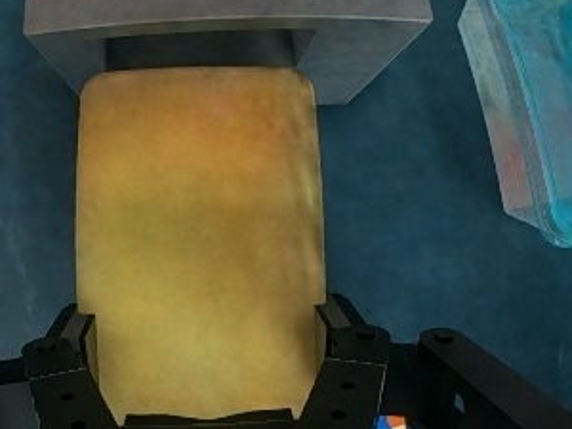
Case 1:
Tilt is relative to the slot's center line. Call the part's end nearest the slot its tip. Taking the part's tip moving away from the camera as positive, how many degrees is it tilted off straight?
5°
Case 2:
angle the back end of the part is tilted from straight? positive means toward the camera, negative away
+5°
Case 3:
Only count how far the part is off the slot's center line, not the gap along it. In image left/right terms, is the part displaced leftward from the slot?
Yes
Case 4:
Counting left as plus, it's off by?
2.2 mm
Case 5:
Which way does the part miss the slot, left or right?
left
